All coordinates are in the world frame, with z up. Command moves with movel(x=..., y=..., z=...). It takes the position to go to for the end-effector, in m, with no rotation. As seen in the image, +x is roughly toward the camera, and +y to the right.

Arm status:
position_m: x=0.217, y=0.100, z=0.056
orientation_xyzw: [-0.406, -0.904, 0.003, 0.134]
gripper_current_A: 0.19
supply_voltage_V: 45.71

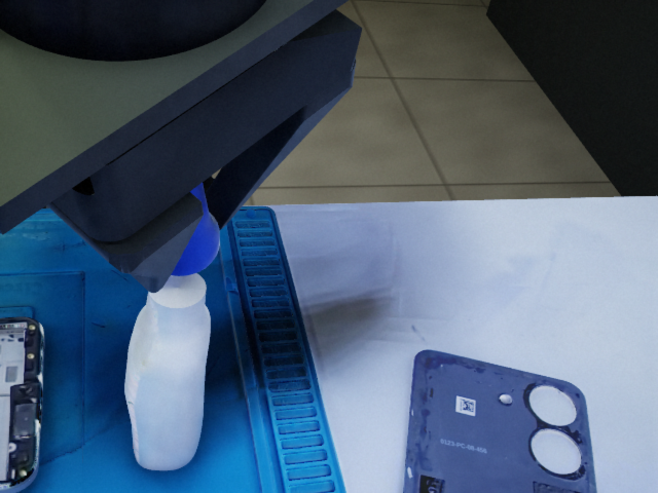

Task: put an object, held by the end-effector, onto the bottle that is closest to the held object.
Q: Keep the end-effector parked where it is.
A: movel(x=0.217, y=0.100, z=0.056)
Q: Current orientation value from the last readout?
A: [-0.406, -0.904, 0.003, 0.134]
